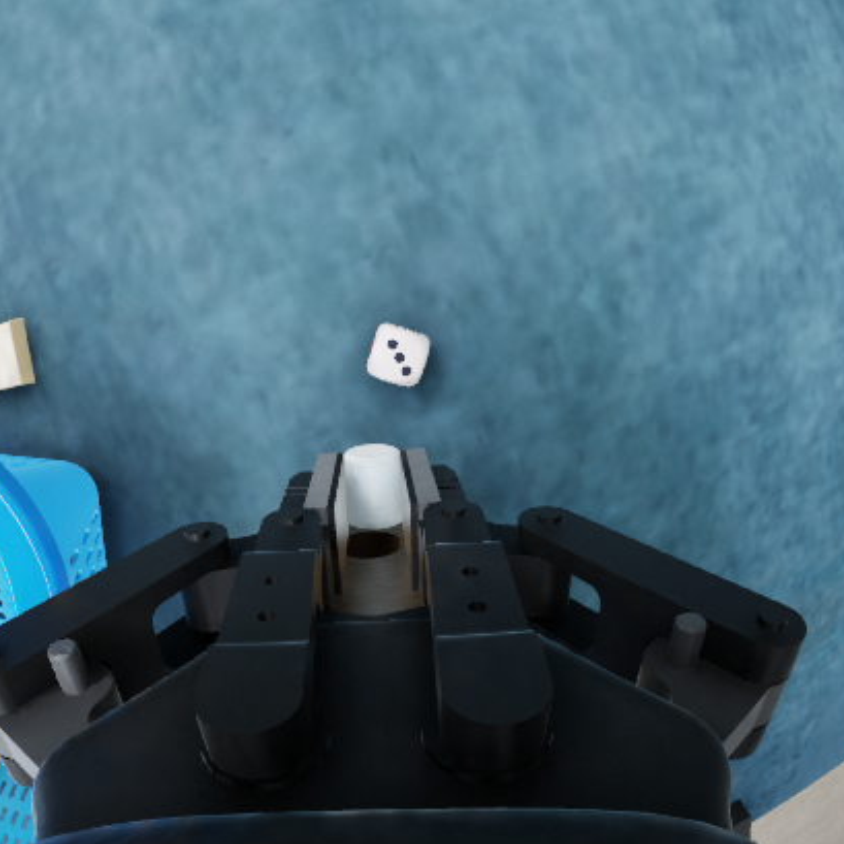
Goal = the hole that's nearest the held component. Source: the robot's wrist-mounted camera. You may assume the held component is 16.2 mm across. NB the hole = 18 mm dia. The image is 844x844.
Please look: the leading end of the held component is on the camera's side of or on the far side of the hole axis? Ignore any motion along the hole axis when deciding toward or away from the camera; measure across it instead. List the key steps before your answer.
Leading end at (375, 517), hole at (369, 544)
Gap along the axis ≈ 9.0 mm
Pushed straight in, it lands at (376, 547)
Its miss has a component of 3.4 px towards the camera
Scale that way ≈ 1.53 px/mm
Offset = 3.4 / 1.53 = 2.2 mm
Answer: Camera's side

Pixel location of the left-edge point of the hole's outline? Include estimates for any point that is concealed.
(337, 545)

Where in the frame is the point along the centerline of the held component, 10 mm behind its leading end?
(373, 482)

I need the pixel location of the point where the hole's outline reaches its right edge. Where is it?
(402, 542)

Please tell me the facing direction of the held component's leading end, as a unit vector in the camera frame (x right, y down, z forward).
[0.04, 0.98, 0.21]

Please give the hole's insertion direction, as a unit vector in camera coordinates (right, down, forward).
[0.05, 0.98, 0.20]

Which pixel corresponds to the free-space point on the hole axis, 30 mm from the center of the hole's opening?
(363, 440)
